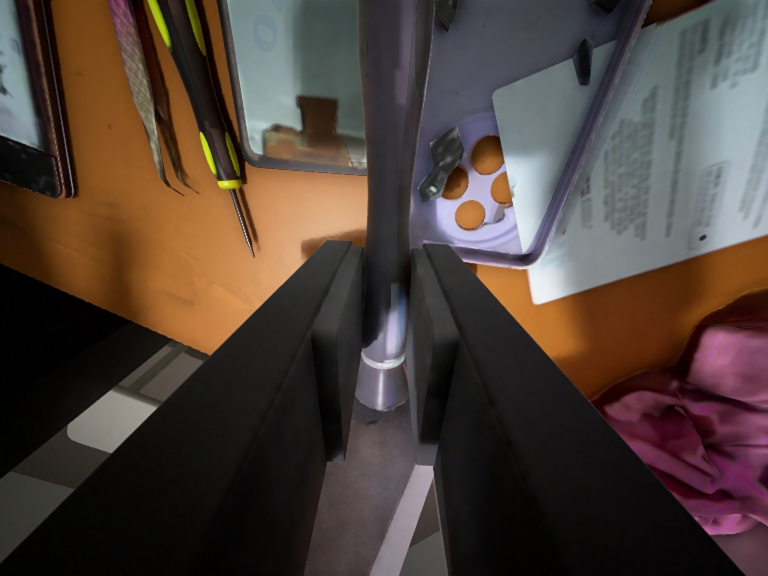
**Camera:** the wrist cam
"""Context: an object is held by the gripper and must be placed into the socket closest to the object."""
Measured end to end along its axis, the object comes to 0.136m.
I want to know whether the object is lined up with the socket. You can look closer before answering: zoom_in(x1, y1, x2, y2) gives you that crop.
zoom_in(200, 200, 550, 550)
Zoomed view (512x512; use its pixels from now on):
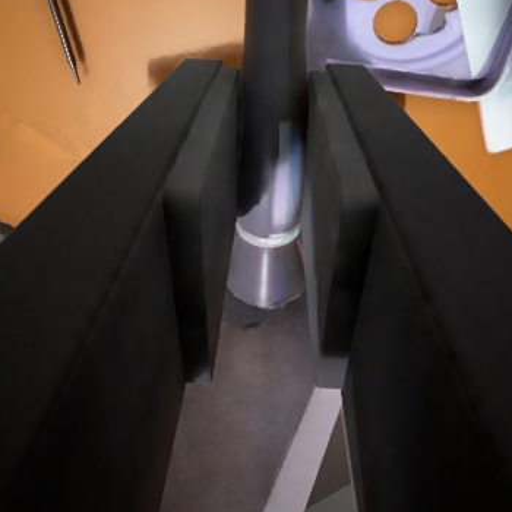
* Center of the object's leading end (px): [266, 277]
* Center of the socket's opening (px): [247, 290]
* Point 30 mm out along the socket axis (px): [235, 186]
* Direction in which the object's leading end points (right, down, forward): [-0.03, 0.90, 0.44]
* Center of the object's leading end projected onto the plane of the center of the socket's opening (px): [268, 303]
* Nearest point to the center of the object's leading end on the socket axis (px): [244, 264]
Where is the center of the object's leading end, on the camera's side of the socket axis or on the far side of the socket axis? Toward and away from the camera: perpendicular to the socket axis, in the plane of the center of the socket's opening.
Camera's side
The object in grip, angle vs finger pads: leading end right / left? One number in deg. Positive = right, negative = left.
0
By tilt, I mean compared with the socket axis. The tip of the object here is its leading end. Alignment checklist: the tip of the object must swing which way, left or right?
right
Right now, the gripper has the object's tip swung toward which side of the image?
Left
